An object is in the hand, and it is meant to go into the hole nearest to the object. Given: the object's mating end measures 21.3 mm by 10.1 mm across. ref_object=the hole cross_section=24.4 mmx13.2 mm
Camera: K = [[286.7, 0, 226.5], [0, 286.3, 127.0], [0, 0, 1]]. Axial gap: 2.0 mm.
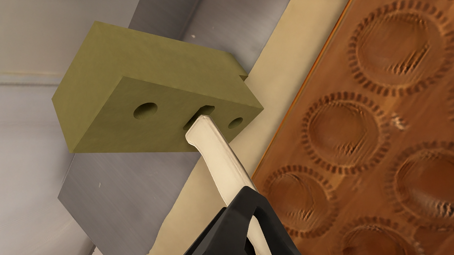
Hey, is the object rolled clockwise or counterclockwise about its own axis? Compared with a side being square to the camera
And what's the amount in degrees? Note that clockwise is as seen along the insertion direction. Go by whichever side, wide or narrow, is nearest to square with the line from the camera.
counterclockwise, 35°
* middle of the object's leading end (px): (196, 124)

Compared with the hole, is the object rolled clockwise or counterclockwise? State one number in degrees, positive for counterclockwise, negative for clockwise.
3
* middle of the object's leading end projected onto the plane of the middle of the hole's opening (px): (195, 122)
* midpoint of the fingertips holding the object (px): (243, 203)
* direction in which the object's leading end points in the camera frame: [-0.47, -0.71, 0.52]

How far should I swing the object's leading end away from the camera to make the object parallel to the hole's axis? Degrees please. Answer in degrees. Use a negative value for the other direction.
-6

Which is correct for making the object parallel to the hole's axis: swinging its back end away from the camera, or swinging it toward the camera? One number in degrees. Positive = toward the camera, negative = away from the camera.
-6
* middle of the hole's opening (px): (198, 118)
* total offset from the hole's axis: 3.9 mm
